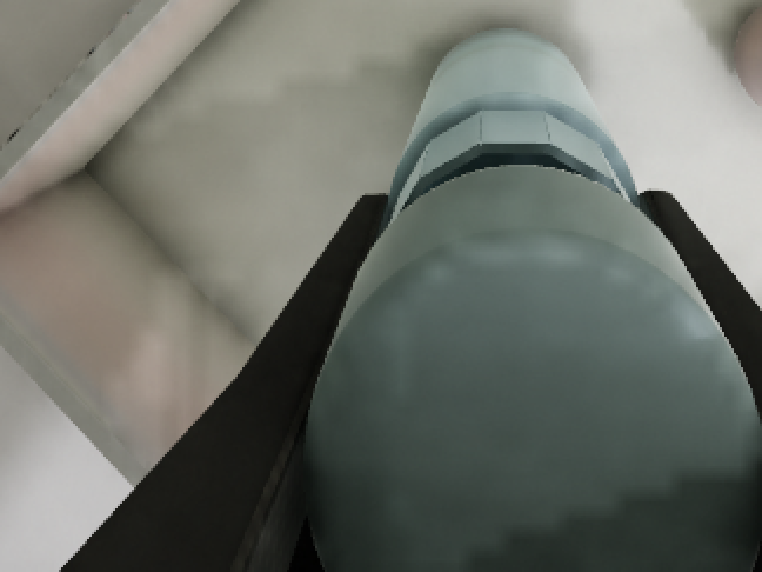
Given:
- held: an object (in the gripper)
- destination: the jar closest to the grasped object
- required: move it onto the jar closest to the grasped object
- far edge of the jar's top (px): x=525, y=424
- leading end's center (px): x=522, y=343
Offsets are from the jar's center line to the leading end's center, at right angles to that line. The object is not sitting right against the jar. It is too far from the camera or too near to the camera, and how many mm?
Too far from the camera, by 2.4 mm.
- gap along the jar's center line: 7.7 mm
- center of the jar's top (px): x=516, y=280
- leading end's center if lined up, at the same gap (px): x=519, y=323
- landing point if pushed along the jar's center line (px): x=519, y=298
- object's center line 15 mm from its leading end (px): x=532, y=470
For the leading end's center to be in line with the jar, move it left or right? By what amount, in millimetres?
left, 0.3 mm
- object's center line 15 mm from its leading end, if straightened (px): x=531, y=470
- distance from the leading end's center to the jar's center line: 2.4 mm
